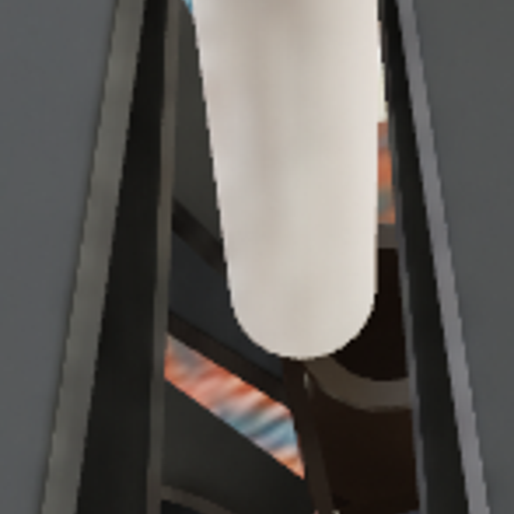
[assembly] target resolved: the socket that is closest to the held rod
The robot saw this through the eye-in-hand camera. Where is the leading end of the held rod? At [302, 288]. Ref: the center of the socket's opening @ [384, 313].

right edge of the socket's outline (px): [454, 311]
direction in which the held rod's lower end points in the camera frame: [-0.01, 0.52, 0.85]
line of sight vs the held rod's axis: 19.9°
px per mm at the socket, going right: 10.2
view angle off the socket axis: 20.1°
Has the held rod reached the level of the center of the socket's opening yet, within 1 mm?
no
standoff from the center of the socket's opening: 13.1 mm
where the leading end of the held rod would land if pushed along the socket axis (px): [306, 336]
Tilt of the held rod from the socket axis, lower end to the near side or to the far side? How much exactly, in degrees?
0.8° to the far side
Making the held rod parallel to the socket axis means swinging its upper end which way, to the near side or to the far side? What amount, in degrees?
0.8° to the far side
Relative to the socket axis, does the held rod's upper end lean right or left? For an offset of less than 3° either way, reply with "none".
none
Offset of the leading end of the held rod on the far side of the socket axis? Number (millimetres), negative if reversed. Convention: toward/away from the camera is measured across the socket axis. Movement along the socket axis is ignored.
-2.0
